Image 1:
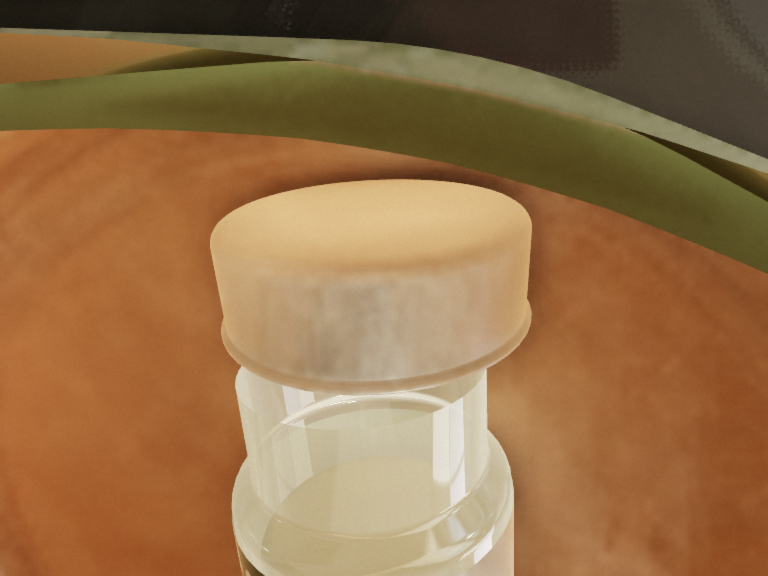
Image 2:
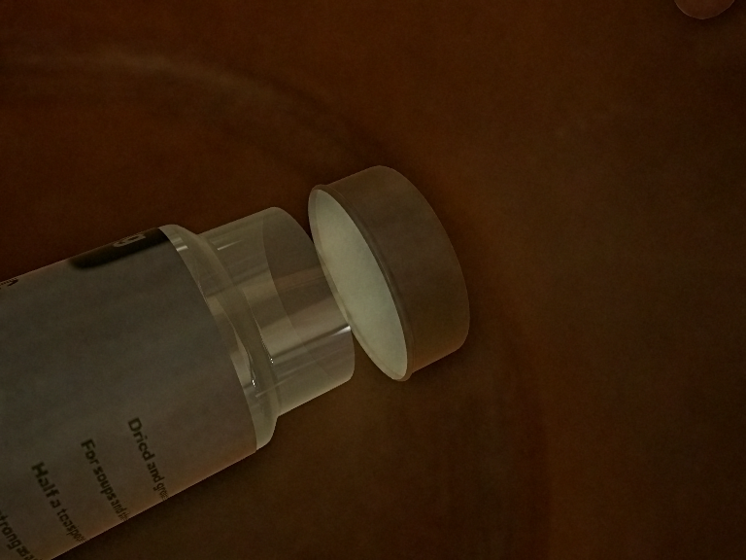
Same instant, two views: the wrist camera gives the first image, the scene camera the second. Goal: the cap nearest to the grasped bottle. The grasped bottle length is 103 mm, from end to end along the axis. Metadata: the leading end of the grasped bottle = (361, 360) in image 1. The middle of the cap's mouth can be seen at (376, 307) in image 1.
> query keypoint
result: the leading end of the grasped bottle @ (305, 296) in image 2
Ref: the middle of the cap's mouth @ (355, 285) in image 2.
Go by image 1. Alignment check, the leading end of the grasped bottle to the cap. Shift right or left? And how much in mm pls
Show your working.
Leading end at (361, 360), cap at (376, 307)
Gap along the axis ≈ 9.2 mm
Pushed straight in, it lands at (356, 303)
Its miss has a component of 19.0 px left
Scale that way ≈ 7.28 px/mm
Offset = 19.0 / 7.28 = 2.6 mm
=> 2.6 mm right
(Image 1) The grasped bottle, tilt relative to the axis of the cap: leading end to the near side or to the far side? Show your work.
Leading end at (361, 360)
30 mm back along its center line: (377, 526)
If it were straight, that would be at (373, 511)
The difference has a component of 16.3 px to the near side
At about 4.89 px/mm, that's 16.3 / 4.89 = 3.3 mm
Its tail end leans asin(3.3 / 30) = 6° that way, so its leading end points to the far side
=> Far side
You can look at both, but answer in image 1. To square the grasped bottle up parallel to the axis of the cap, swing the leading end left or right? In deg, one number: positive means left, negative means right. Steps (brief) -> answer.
Leading end at (361, 360)
30 mm back along its center line: (377, 526)
If it were straight, that would be at (373, 511)
The difference has a component of 3.3 px right
At about 6.0 px/mm, that's 3.3 / 6.0 = 0.5 mm
Its tail end leans asin(0.5 / 30) = 1° that way, so its leading end points left
=> -1
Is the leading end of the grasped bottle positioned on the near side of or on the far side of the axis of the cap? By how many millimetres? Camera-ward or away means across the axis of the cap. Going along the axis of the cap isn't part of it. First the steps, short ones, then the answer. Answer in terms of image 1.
Image 1: leading end at (361, 360), cap at (376, 307)
Image 2: leading end at (305, 296), cap at (355, 285)
Let g be the gap along the axis, d the offset away from image 1's camera, and s the offset to the right in image 1
s ≈ -2.6 mm
In image 1 it looks 7.6 mm out along the axis: 0.9 g - 0.43 d - 0.01 s = 7.6
In image 2 it looks 9.5 mm out along the axis: 0.97 g + 0.25 d - 0.06 s = 9.5
Solving: g = 9.2 mm, d = 1.7 mm
=> 1.7 mm to the far side
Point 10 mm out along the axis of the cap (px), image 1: (380, 370)
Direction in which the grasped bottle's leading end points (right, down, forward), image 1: [-0.07, -0.95, -0.30]
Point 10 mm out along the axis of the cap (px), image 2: (308, 307)
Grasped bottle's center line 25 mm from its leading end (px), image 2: (180, 351)
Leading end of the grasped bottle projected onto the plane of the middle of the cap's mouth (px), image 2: (348, 276)
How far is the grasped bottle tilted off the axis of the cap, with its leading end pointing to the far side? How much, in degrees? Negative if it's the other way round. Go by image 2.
6
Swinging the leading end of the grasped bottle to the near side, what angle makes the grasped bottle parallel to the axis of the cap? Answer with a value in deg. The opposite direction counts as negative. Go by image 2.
6
